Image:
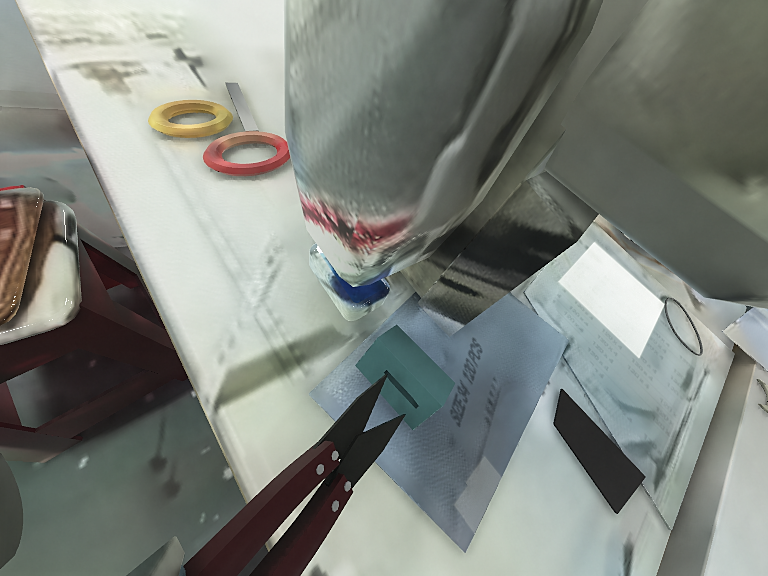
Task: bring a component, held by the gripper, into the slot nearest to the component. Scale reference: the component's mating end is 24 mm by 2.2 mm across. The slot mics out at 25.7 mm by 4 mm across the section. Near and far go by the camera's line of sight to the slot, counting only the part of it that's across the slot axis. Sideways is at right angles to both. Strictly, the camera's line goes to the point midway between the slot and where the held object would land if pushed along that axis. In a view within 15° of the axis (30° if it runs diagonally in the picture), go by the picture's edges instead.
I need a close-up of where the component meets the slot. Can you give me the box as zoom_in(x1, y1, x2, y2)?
zoom_in(250, 246, 580, 576)
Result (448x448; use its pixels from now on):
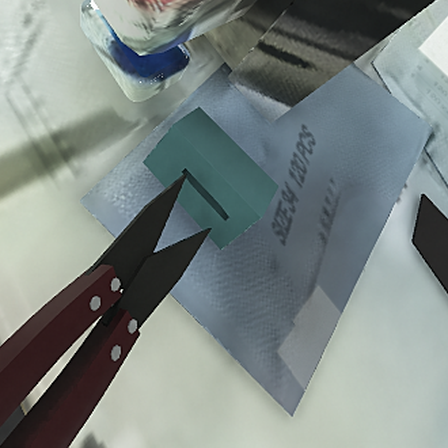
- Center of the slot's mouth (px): (205, 194)
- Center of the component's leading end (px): (197, 200)
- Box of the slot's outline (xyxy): [181, 168, 230, 220]
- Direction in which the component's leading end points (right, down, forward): [0.54, -0.27, 0.80]
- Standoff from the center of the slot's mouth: 13 mm
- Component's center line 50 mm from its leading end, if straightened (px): (104, 309)
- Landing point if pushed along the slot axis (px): (213, 183)

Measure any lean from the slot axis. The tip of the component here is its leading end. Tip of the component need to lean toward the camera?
No

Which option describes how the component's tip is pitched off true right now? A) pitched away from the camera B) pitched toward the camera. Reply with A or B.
B

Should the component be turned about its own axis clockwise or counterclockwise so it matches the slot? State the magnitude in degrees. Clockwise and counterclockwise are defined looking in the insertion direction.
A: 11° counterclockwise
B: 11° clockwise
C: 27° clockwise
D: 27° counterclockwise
D

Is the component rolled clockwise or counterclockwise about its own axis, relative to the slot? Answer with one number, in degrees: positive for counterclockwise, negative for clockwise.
-27

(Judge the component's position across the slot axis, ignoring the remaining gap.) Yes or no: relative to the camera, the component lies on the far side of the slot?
No

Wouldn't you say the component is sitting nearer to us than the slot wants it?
Yes

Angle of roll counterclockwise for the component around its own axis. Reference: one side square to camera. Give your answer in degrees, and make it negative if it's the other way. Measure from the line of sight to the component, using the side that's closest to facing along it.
-31
